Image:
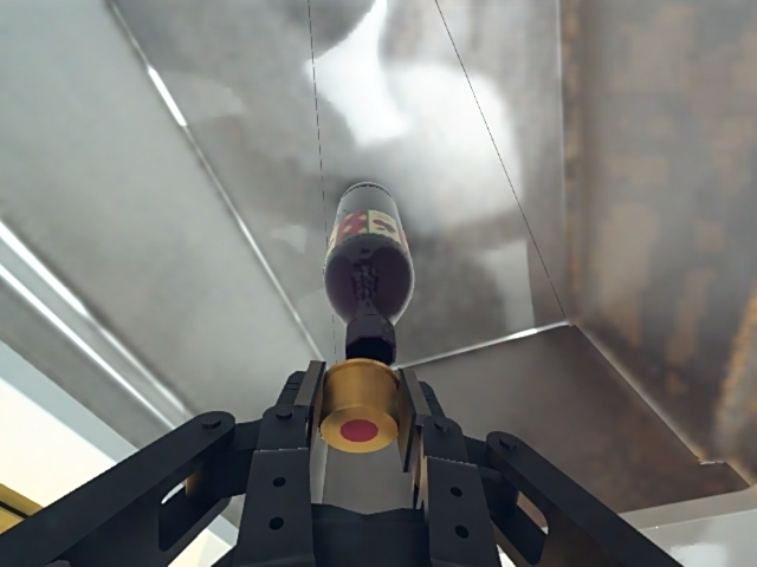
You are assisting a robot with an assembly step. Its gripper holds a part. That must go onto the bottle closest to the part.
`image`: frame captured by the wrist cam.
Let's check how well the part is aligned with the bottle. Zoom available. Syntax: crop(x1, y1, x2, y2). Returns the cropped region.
crop(260, 300, 450, 490)
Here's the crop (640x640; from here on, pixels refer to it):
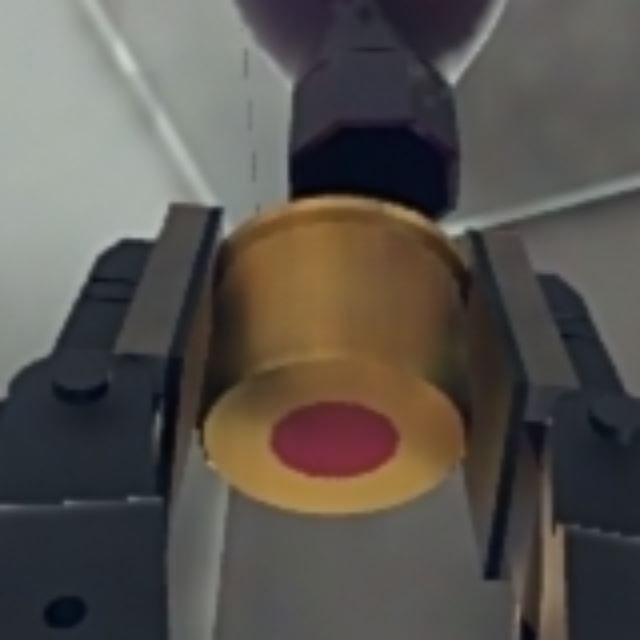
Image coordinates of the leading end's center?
(339, 292)
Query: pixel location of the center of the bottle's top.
(374, 183)
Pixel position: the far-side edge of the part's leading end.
(341, 375)
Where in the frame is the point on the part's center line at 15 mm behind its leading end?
(336, 400)
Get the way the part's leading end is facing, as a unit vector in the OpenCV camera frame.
[-0.02, -0.53, 0.85]
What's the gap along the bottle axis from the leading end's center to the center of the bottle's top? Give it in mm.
22.3 mm
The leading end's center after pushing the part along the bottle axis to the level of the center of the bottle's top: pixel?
(341, 168)
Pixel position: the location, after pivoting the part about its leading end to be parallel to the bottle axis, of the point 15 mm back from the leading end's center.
(337, 398)
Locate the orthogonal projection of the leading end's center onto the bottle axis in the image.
(377, 307)
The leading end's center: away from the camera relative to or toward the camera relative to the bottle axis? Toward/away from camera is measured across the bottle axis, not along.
Toward
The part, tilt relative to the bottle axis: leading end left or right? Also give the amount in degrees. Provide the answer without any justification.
Right, 1 degree
